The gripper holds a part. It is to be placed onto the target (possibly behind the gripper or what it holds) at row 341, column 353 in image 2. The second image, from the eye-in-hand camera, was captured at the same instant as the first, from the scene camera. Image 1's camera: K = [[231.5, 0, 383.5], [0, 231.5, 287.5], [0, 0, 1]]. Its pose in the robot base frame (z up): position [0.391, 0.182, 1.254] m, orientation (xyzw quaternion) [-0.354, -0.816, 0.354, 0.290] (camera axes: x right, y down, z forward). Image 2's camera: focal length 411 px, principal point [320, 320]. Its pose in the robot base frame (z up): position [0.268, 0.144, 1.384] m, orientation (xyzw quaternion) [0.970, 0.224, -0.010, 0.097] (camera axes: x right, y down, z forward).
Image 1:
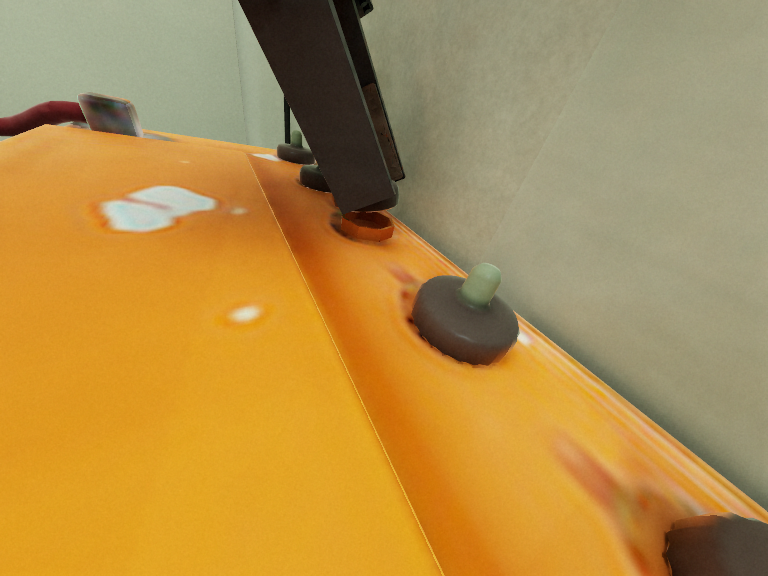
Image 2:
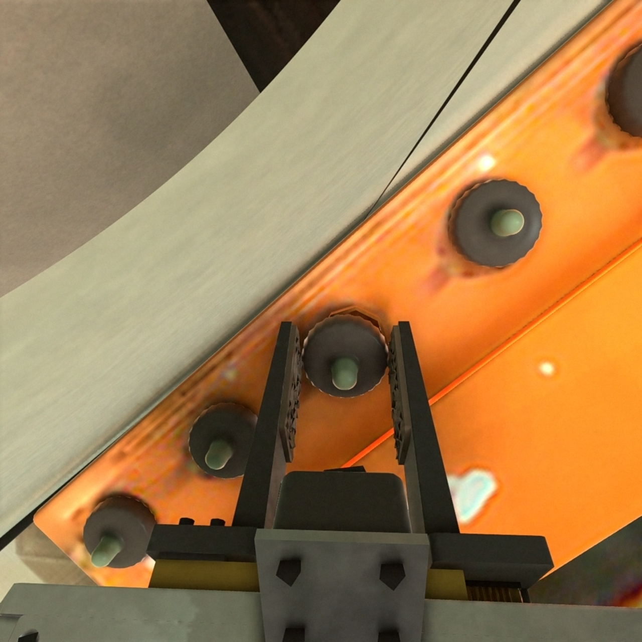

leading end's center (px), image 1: [366, 203]
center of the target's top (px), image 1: [368, 217]
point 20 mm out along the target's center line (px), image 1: [375, 179]
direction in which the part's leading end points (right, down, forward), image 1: [0.00, 0.83, 0.56]
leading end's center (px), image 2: [344, 351]
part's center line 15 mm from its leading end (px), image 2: [344, 370]
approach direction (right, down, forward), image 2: [0.06, -0.18, 0.98]
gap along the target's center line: 6.1 mm
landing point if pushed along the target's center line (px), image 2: [345, 348]
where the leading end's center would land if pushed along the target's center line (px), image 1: [364, 214]
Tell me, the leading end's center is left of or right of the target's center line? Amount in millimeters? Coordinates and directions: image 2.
3.6 mm left
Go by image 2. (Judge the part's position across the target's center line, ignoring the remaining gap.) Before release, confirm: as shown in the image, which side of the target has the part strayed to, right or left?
Left
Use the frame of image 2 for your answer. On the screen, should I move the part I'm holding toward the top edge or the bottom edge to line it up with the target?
top
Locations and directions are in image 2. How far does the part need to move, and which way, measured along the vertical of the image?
3.3 mm toward the top
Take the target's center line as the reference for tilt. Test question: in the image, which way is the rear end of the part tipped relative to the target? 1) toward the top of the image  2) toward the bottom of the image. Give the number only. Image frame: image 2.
2
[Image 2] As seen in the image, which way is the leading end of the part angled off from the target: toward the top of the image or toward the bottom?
top
